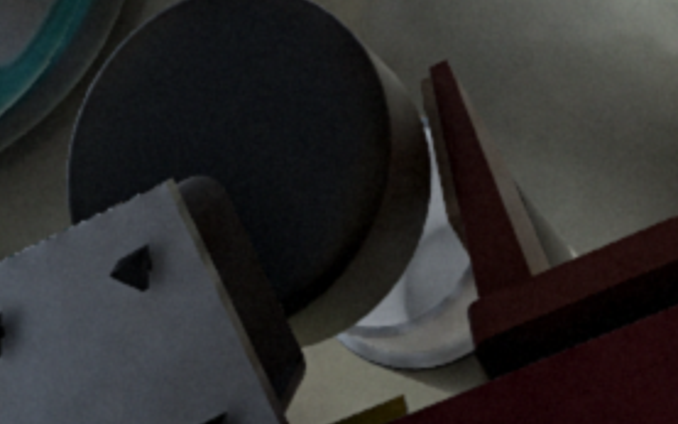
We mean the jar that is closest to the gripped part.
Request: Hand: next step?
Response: Tilt the gripped part's tail end 3 deg toward the top of the picture, pivoting on its leading end. Move the gripped part 4.3 mm to the right and 2.4 mm toward the top of the picture. Then slide it straight on.

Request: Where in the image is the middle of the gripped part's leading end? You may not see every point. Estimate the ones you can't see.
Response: (278, 183)

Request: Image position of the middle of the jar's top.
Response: (375, 217)

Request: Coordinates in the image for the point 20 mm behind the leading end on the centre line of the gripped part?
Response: (222, 152)

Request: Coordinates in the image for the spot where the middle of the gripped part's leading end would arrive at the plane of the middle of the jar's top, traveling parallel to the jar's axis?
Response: (354, 233)

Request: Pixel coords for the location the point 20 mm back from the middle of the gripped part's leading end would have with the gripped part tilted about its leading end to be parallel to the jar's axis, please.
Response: (220, 145)

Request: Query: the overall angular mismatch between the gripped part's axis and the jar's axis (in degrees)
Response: 3 deg
